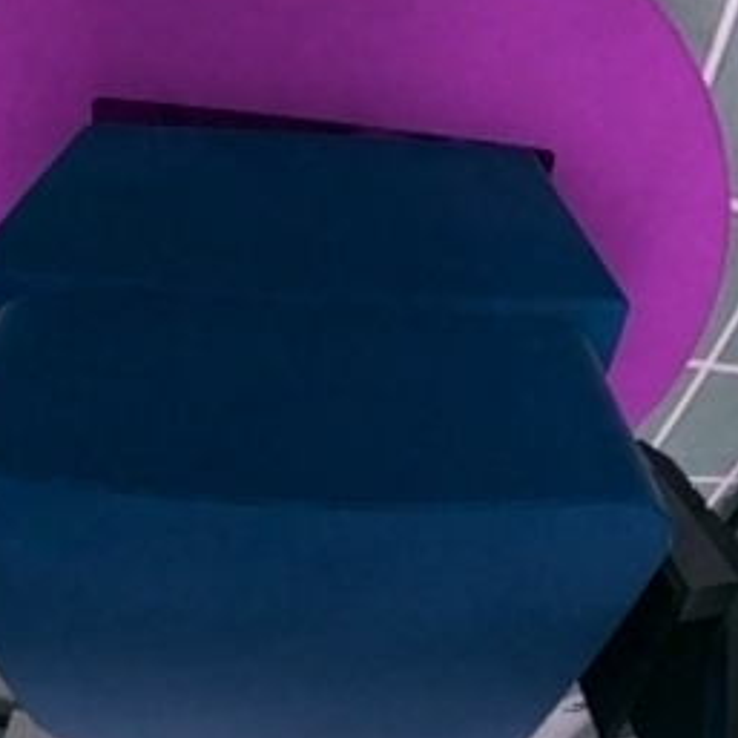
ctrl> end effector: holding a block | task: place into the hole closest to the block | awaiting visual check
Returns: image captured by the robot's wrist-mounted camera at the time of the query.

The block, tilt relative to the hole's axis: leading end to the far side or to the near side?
far side
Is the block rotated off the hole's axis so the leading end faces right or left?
left
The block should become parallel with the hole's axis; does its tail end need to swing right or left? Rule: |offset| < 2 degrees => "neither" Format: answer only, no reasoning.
left
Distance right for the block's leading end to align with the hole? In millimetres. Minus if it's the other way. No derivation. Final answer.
0.6
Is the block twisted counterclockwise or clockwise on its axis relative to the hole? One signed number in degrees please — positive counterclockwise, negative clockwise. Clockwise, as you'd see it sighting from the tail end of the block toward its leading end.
2.3
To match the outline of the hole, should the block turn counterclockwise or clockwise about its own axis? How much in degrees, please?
2.3 degrees clockwise
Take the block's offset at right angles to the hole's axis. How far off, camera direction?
1.0 mm too close to the camera.
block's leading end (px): (296, 323)
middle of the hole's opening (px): (302, 310)
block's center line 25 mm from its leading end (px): (289, 439)
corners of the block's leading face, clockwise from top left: (79, 122), (533, 146), (461, 464), (121, 446)
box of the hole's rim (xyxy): [90, 95, 558, 459]
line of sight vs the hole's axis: 39.3 degrees
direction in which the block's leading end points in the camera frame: [0.00, -0.43, 0.90]
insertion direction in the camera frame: [0.07, -0.49, 0.87]
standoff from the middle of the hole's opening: 4.6 mm
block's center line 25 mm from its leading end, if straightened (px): (276, 446)
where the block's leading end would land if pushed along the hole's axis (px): (299, 305)
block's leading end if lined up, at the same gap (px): (299, 329)
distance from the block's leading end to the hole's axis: 1.2 mm
